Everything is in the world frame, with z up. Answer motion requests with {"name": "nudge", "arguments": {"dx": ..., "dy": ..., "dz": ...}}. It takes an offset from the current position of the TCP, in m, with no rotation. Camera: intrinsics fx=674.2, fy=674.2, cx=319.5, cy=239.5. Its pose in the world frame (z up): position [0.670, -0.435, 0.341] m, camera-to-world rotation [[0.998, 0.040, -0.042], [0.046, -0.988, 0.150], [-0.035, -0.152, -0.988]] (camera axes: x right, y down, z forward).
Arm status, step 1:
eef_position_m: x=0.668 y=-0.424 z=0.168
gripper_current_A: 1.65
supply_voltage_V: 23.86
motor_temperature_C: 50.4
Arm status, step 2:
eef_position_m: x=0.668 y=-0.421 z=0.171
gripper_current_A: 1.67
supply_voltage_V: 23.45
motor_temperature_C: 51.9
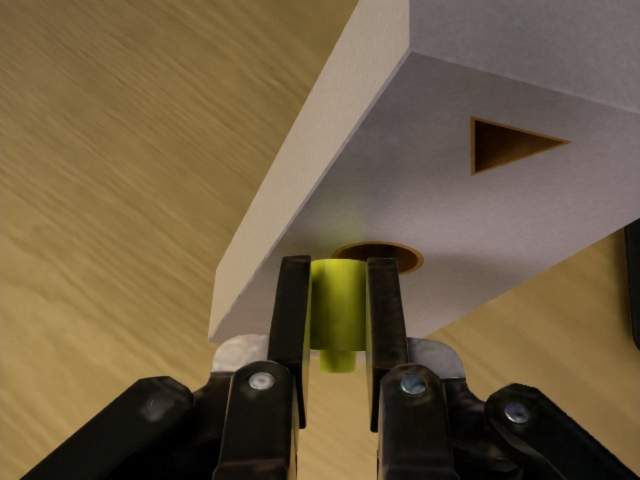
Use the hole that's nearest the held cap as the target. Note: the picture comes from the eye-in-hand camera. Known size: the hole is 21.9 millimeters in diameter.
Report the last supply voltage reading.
23.45 V
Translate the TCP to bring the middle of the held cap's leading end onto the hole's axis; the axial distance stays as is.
{"name": "nudge", "arguments": {"dx": 0.010, "dy": -0.002, "dz": -0.007}}
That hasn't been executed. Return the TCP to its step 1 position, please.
{"name": "nudge", "arguments": {"dx": 0.000, "dy": -0.003, "dz": -0.003}}
